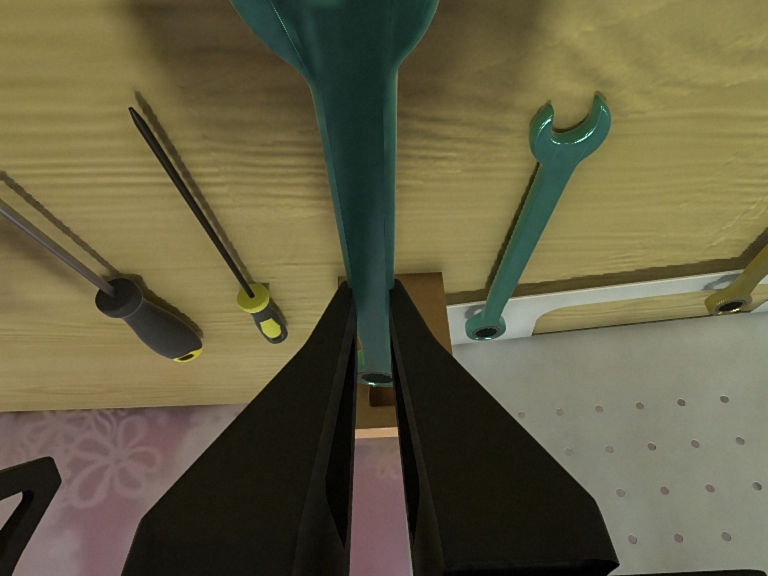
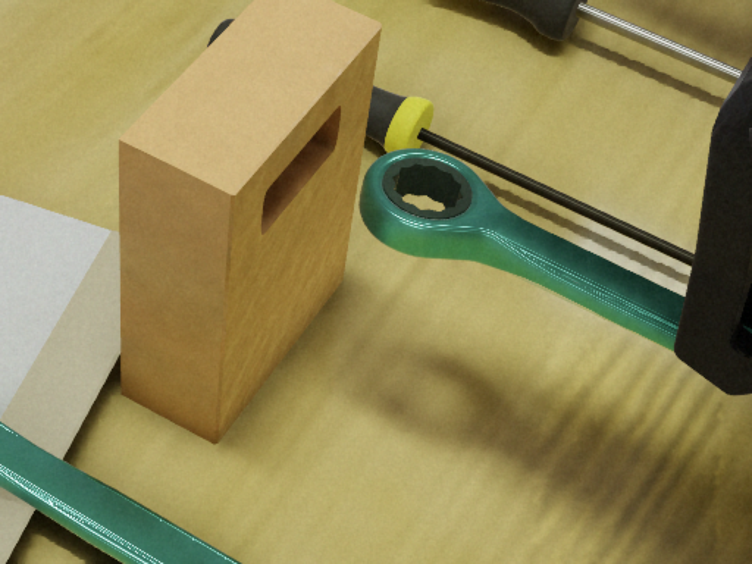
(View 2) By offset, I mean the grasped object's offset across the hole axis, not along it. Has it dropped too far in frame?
No

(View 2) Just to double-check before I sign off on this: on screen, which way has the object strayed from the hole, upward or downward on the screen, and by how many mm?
Upward, 4.6 mm

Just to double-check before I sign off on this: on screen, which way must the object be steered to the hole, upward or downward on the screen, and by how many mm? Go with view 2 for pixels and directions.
Downward, 4.6 mm

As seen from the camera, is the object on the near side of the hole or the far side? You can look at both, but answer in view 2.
far
